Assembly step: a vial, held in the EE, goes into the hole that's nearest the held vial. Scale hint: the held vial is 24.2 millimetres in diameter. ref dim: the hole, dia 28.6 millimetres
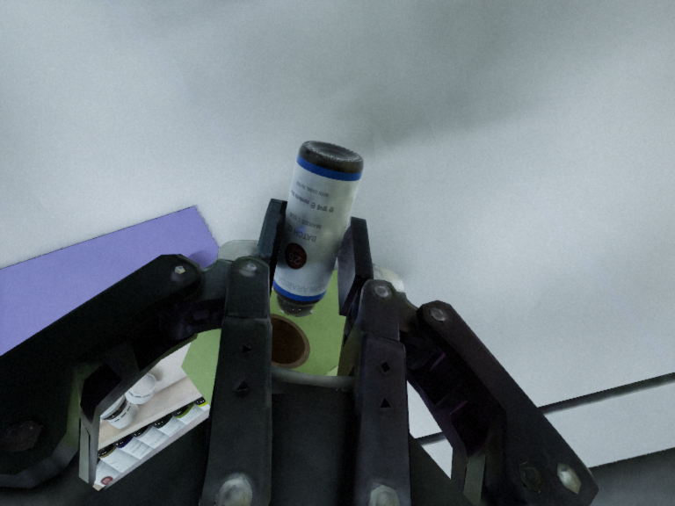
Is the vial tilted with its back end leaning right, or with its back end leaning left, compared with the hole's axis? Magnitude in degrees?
Left, 12°
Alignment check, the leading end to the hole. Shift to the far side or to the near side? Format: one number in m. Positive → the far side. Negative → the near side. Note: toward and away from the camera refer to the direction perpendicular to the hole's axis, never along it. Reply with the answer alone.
0.001
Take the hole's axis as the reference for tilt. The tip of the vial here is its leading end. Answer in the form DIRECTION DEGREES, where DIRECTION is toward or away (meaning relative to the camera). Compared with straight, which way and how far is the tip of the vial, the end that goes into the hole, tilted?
away 4
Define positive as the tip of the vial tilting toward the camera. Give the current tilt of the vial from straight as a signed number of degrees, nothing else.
-4
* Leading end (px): [295, 303]
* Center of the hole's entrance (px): [277, 339]
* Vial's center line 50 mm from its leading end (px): [320, 202]
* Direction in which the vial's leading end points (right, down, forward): [-0.25, 0.84, 0.48]
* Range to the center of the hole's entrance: 17.1 cm
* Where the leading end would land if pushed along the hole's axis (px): [274, 338]
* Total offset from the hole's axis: 0.002 m
